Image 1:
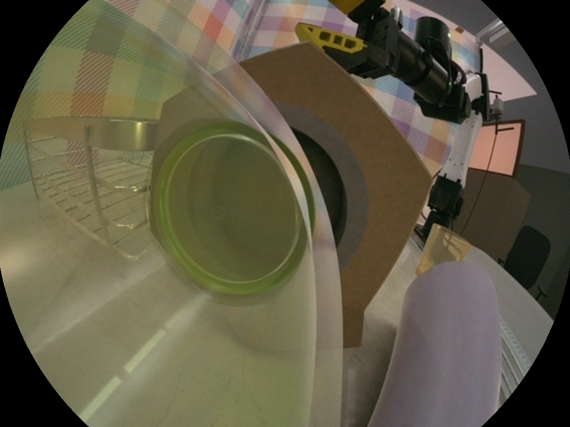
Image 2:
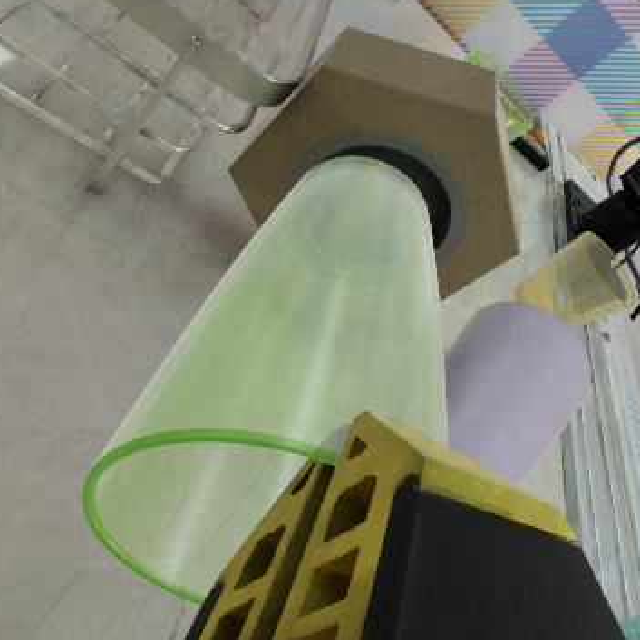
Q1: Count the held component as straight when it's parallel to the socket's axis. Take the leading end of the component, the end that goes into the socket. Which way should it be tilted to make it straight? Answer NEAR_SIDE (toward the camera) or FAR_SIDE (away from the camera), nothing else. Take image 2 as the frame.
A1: NEAR_SIDE
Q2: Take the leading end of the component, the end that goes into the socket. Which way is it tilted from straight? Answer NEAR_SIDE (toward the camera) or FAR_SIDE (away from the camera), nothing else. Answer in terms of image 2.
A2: FAR_SIDE
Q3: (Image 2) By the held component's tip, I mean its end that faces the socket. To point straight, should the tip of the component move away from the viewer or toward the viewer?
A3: toward
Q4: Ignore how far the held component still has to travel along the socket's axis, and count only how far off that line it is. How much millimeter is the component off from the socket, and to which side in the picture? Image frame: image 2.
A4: 6.0 mm to the left
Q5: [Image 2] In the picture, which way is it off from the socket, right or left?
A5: left
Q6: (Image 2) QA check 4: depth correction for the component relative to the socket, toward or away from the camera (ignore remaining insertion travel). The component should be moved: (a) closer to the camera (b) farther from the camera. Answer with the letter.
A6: b
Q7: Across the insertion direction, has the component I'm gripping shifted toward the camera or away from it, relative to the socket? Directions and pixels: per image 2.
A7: It has shifted toward the camera.
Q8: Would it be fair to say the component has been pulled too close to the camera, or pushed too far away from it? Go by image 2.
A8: pulled
